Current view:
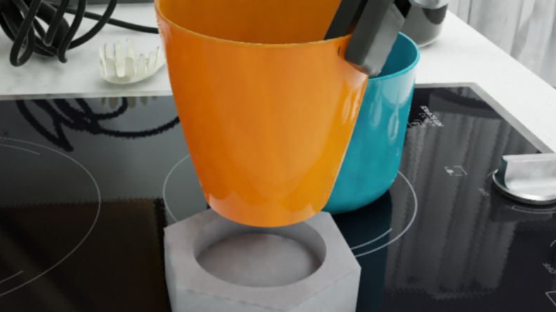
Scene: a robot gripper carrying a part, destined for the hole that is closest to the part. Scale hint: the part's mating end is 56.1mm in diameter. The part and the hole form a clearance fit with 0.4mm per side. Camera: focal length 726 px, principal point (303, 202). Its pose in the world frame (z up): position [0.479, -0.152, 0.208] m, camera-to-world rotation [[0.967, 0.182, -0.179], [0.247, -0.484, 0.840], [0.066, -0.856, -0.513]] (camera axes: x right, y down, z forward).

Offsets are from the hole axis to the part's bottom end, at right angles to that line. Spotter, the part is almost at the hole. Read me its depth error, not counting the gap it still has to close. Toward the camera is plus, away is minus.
+2.0 mm
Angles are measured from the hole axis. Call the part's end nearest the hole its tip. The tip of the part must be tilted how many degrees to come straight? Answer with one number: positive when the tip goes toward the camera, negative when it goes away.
+4°
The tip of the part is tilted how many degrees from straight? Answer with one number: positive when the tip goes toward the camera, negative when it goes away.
-4°
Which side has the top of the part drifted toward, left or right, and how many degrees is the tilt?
Left, 2°
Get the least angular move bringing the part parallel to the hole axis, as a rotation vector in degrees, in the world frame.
[-4, 1, 0]
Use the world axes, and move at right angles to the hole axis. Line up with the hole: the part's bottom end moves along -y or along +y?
+y
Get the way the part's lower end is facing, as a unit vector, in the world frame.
[0.01, 0.08, -1.00]
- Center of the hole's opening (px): (259, 246)
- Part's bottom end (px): (267, 191)
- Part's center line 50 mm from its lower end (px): (267, 78)
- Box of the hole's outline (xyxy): [192, 211, 326, 287]
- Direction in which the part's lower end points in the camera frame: [-0.03, 0.82, 0.57]
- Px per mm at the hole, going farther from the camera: 1.3
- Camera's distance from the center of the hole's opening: 31.1 cm
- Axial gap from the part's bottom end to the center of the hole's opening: 28.5 mm
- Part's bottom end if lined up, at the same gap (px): (262, 188)
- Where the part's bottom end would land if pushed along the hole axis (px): (264, 249)
